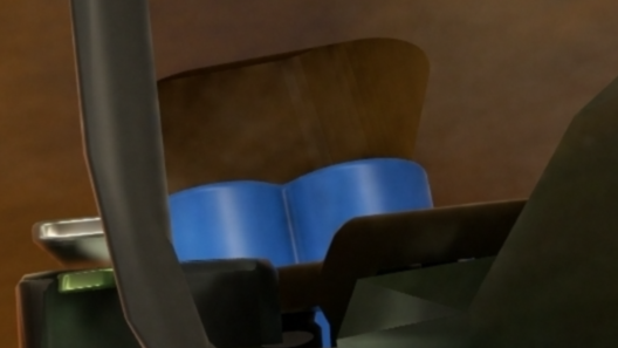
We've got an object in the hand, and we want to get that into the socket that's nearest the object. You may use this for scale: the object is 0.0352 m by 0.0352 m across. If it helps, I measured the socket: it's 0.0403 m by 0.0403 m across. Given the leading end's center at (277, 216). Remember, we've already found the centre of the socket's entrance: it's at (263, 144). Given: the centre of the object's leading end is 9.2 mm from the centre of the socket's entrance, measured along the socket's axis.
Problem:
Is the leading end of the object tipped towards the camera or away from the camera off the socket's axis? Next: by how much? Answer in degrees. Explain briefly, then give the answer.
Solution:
If it were straight, the object would be seen about 61° from end-on
It's seen about 73° from end-on
Its tail end leans 73 - 61 = 12° away from the camera, so its leading end points towards the camera
Answer: towards, 12 deg
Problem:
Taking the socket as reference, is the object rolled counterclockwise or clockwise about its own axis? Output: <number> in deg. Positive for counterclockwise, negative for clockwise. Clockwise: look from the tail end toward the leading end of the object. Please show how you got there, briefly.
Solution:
Across its leading end, its midline runs from (133, 239) to (419, 193)
Matched to the socket, that would run from (134, 236) to (417, 197)
So it's rolled about 4° counterclockwise
Answer: 4
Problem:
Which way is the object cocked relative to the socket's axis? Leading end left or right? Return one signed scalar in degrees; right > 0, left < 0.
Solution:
6
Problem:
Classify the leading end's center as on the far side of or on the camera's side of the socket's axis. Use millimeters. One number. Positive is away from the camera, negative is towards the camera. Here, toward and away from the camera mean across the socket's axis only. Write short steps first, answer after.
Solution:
Leading end at (277, 216), socket at (263, 144)
Gap along the axis ≈ 9.2 mm
Pushed straight in, it lands at (257, 153)
Its miss has a component of 6.8 px away from the camera
Scale that way ≈ 4.06 px/mm
Offset = 6.8 / 4.06 = 1.7 mm
Answer: 1.7
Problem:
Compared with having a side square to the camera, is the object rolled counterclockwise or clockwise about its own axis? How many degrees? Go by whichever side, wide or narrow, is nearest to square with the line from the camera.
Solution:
clockwise, 6 deg
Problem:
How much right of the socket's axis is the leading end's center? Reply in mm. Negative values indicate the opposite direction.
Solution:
-1.0
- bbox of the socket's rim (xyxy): [96, 24, 439, 258]
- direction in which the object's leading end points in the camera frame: [-0.18, -0.94, 0.30]
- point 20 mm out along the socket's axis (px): (306, 283)
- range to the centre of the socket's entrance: 46.7 cm
